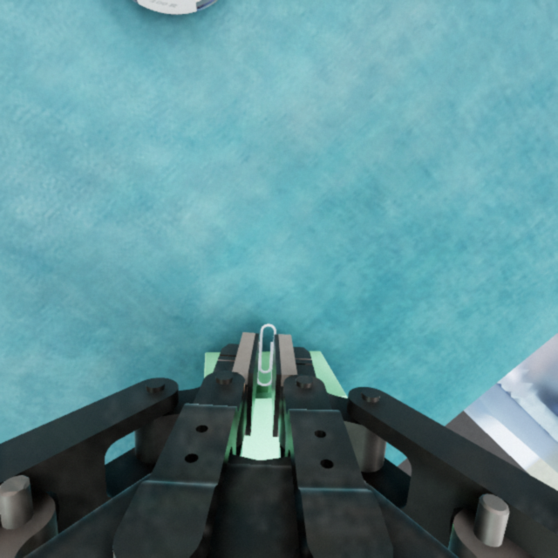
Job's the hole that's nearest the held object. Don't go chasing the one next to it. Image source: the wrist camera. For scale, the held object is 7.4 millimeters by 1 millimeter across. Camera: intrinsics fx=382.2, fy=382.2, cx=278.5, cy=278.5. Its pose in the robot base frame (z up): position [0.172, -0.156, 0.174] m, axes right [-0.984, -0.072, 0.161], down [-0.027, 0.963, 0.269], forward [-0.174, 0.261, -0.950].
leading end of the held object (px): x=264, y=386
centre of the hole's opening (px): x=256, y=389
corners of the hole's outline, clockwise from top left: x=241, y=385, x=270, y=384, x=272, y=392, x=242, y=393
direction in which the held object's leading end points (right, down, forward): [-0.06, 0.96, 0.27]
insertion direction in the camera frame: [-0.07, 0.96, 0.26]
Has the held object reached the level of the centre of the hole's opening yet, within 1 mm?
yes
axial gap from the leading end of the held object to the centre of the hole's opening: 0.6 mm
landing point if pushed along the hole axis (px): x=264, y=387
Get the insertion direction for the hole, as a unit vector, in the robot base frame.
[-0.01, 1.00, 0.00]
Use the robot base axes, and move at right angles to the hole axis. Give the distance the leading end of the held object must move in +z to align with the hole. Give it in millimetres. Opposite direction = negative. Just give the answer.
1.1
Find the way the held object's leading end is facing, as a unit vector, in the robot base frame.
[-0.02, 1.00, -0.01]
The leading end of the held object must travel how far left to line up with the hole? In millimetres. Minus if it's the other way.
3.0
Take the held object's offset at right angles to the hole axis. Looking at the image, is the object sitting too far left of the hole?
No
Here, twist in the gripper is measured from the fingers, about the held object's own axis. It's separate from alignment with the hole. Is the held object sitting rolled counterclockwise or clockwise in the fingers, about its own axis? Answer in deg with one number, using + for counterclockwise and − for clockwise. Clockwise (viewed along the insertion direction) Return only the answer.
1
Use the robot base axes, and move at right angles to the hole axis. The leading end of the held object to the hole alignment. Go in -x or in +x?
+x
